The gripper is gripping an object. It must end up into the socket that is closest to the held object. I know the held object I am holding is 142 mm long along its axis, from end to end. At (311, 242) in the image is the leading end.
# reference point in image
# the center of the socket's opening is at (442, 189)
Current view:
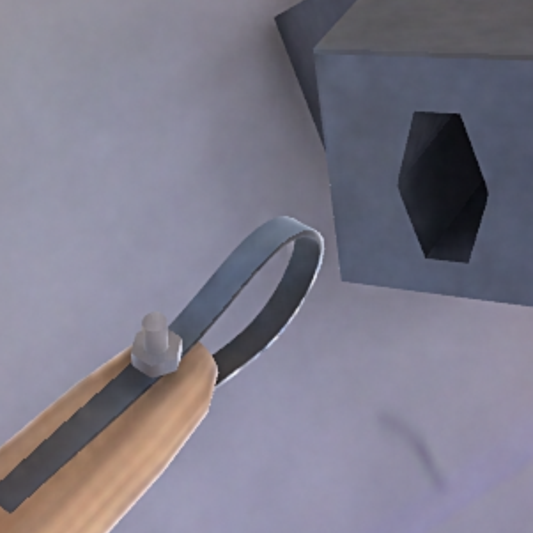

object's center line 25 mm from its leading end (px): (185, 364)
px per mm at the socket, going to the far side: 6.2
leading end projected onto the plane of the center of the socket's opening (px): (383, 153)
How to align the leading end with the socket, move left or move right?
right
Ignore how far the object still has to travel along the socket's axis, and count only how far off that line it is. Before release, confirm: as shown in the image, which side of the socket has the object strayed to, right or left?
Left
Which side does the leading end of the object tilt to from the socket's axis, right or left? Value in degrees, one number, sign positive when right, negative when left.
7
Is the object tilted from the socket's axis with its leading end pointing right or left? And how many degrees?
7° right
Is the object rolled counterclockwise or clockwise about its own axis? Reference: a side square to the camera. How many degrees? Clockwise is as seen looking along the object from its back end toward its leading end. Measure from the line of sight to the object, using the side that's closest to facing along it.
27° counterclockwise
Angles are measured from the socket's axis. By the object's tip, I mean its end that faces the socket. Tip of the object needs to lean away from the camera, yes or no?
Yes
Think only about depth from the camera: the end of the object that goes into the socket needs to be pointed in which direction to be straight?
Away from the camera
